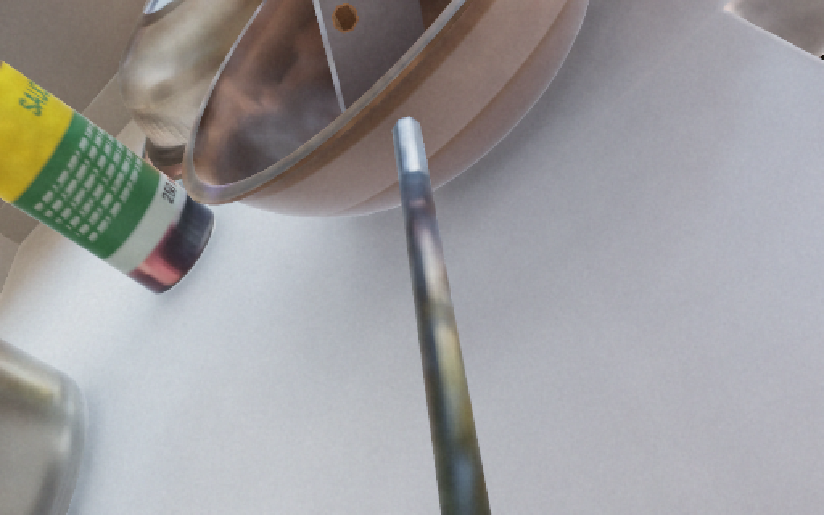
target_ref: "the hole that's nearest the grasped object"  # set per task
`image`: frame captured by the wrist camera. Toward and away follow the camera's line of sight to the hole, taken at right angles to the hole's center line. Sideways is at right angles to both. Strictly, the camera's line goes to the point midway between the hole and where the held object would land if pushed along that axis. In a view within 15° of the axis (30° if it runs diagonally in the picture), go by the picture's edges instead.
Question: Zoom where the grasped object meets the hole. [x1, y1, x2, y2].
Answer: [230, 0, 460, 230]
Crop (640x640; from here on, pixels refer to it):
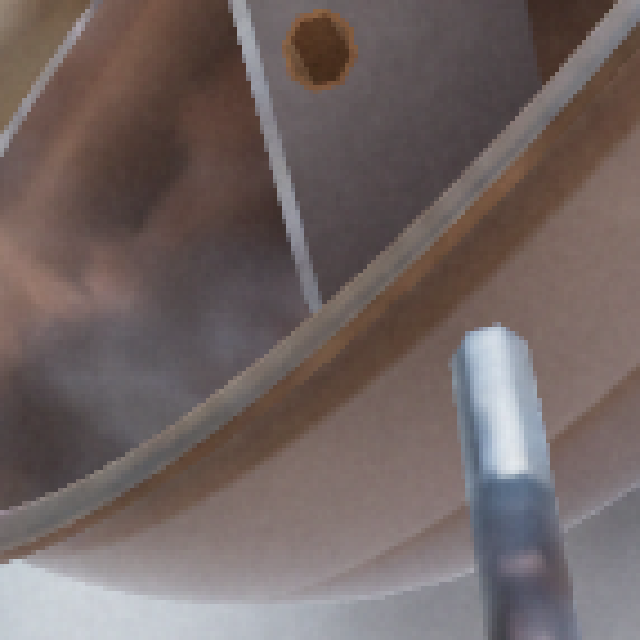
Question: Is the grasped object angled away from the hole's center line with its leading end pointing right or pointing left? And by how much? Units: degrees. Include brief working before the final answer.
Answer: Leading end at (491, 365)
30 mm back along its center line: (515, 521)
If it were straight, that would be at (571, 508)
The difference has a component of 54.8 px left
At about 12.48 px/mm, that's 54.8 / 12.48 = 4.4 mm
Its back end leans asin(4.4 / 30) = 8° that way, so its leading end points right
Answer: Right, 8°
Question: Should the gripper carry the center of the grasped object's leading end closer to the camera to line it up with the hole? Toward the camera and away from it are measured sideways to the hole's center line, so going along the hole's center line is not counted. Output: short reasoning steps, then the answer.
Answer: Leading end at (491, 365), hole at (320, 50)
Gap along the axis ≈ 120.9 mm
Pushed straight in, it lands at (303, 27)
Its miss has a component of 28.9 px closer to the camera
Scale that way ≈ 7.32 px/mm
Offset = 28.9 / 7.32 = 3.9 mm
Answer: No
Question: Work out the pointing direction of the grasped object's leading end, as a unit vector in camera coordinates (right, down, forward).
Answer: [-0.07, -0.55, 0.83]
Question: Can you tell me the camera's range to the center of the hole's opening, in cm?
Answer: 32.1 cm
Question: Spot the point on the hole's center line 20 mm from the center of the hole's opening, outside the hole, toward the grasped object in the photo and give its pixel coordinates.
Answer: (342, 91)
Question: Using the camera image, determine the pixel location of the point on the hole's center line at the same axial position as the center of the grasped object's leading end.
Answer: (514, 397)
